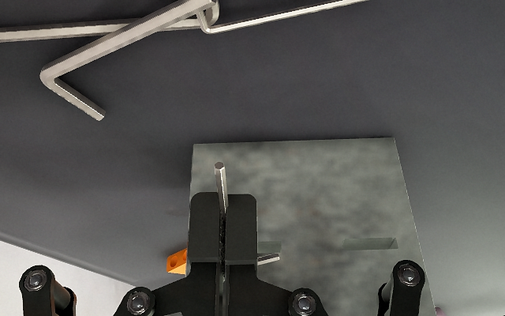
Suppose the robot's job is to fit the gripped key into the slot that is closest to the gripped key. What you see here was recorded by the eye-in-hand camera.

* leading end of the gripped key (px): (254, 263)
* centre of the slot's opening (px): (254, 247)
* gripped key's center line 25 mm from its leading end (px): (253, 225)
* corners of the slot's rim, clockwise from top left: (226, 242), (281, 240), (281, 252), (226, 254)
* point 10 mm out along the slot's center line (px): (253, 235)
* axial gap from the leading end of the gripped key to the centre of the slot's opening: 3.1 mm
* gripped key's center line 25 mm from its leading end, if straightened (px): (252, 232)
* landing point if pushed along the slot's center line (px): (254, 267)
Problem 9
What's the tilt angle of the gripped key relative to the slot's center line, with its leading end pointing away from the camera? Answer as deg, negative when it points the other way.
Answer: -5
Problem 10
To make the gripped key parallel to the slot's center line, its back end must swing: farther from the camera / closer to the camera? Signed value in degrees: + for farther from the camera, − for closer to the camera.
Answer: -5
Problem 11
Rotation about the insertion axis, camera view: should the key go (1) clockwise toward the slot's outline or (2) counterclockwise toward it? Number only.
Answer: 1
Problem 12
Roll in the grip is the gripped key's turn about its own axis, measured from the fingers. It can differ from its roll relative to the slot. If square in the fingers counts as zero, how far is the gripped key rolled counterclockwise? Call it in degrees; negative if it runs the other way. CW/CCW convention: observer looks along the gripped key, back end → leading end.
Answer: 14
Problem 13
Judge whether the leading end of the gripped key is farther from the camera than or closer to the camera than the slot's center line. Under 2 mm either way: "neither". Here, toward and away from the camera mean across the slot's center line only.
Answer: closer
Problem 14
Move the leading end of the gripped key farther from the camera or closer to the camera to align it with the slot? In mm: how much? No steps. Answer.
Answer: 6.9 mm farther
